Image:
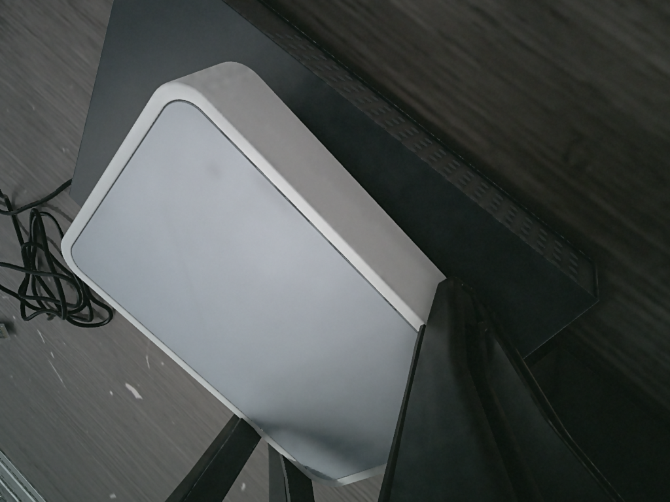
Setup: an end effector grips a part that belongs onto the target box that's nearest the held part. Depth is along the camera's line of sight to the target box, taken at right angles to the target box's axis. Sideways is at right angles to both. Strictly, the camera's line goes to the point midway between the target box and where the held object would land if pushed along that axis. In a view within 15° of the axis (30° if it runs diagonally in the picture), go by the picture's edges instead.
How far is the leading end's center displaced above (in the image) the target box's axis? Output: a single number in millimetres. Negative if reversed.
-18.2

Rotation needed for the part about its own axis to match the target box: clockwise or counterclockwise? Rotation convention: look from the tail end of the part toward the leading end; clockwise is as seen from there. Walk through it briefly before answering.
Across its leading end, its midline runs from (161, 144) to (422, 400)
Matched to the target box, that would run from (145, 178) to (453, 383)
So it's rolled about 14° clockwise
Answer: Counterclockwise

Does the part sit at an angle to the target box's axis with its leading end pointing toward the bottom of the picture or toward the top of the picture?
Up

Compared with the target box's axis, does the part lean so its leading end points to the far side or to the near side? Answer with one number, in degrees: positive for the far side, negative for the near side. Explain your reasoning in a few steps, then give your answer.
Leading end at (301, 282)
20 mm back along its center line: (271, 328)
If it were straight, that would be at (259, 314)
The difference has a component of 0.8 px to the near side
At about 2.95 px/mm, that's 0.8 / 2.95 = 0.3 mm
Its tail end leans asin(0.3 / 20) = 1° that way, so its leading end points to the far side
Answer: +1

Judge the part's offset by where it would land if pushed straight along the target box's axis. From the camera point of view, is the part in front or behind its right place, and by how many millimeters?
In front, 12.9 mm

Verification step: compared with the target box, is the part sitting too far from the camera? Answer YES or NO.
NO

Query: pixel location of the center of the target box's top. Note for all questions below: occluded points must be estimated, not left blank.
(262, 234)

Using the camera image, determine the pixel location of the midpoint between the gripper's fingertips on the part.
(357, 352)

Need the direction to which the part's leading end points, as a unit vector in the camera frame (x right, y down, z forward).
[0.31, -0.51, 0.80]

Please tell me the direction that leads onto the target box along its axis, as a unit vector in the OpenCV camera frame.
[0.45, -0.34, 0.83]

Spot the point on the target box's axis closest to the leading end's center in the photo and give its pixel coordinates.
(237, 247)

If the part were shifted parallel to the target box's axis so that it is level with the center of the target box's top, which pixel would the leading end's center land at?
(322, 266)
